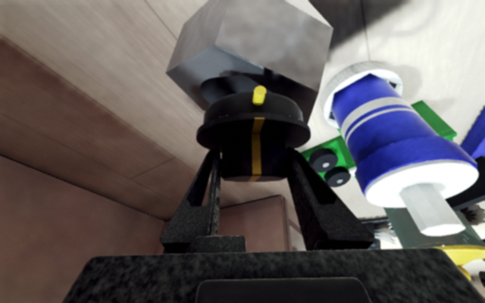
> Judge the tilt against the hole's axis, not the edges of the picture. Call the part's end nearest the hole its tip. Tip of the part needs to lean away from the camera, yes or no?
No
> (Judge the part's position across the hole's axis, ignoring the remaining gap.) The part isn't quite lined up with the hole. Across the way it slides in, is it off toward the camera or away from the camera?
toward
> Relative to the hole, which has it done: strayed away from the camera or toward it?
toward
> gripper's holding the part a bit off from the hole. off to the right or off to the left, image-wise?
to the right
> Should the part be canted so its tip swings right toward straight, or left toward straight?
Right
